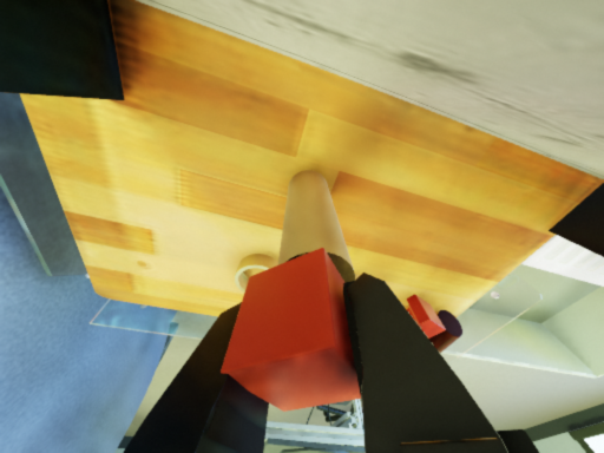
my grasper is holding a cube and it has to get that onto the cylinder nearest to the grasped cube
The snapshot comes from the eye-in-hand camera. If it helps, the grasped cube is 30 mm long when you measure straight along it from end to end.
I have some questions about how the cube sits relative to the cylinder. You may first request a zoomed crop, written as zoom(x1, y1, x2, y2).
zoom(210, 220, 430, 440)
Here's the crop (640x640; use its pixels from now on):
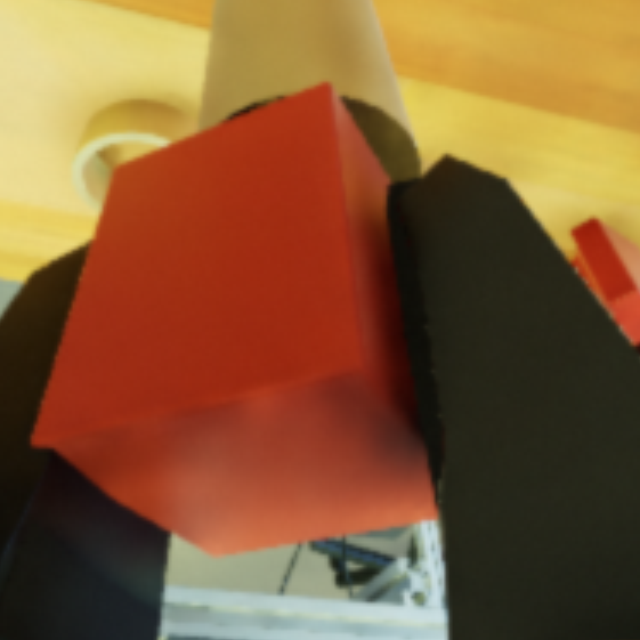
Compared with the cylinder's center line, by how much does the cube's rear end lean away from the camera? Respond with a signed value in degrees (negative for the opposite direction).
0
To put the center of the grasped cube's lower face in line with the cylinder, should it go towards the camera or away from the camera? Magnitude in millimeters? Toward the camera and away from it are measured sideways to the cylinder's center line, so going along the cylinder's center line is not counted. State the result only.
towards, 2.3 mm
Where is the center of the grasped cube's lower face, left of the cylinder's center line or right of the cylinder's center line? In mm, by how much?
left, 4.2 mm
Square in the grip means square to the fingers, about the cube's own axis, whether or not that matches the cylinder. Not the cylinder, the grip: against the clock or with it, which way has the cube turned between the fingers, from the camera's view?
against
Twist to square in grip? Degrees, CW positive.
+10°
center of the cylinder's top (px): [306, 181]
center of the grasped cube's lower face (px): [274, 198]
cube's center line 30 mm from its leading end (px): [273, 479]
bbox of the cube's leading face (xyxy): [113, 76, 422, 288]
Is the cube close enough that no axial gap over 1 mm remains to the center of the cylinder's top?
yes
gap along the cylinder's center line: 0.5 mm
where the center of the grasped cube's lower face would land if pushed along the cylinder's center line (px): [273, 194]
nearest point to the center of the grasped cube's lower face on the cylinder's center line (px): [306, 184]
